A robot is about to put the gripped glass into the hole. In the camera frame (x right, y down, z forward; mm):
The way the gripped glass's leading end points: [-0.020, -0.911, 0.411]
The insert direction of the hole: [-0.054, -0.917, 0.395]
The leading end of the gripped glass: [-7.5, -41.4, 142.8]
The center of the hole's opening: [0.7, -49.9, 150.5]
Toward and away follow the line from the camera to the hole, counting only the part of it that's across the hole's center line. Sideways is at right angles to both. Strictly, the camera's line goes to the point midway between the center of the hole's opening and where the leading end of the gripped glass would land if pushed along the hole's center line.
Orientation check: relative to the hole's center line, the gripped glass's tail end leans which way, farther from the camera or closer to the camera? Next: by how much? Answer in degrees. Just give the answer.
1.0 degrees closer
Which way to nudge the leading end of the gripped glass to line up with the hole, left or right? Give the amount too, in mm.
8.7 mm right
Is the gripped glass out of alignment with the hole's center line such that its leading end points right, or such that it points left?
right
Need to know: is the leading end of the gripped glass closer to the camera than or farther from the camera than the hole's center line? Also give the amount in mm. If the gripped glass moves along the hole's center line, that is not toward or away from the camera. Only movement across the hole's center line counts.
3.8 mm closer
